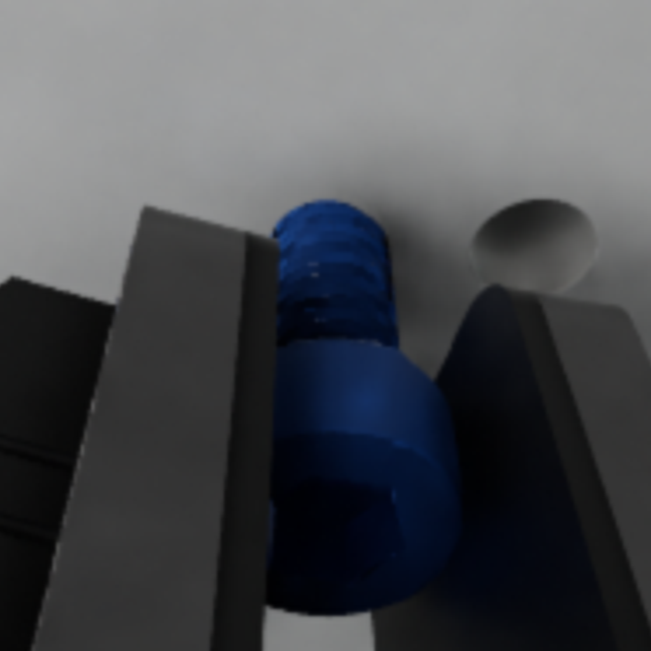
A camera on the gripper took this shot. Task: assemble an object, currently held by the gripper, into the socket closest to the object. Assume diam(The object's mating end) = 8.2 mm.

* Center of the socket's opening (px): (534, 251)
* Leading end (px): (329, 250)
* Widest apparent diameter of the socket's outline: 125 px
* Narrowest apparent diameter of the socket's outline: 93 px
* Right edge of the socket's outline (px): (596, 242)
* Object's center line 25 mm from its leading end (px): (329, 489)
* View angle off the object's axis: 29°
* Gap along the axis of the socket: 2.1 mm
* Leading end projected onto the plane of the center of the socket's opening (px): (329, 231)
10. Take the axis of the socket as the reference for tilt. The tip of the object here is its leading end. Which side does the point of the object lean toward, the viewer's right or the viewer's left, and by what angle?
The viewer's left, 2°
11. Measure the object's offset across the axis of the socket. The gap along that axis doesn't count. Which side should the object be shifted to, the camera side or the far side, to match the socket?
The far side, 3.9 mm.
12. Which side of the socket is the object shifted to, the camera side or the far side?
The camera side, 3.9 mm.
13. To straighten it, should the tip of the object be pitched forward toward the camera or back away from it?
The tip should be pitched forward toward the camera.
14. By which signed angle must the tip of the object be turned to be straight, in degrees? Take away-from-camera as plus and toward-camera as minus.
-9°
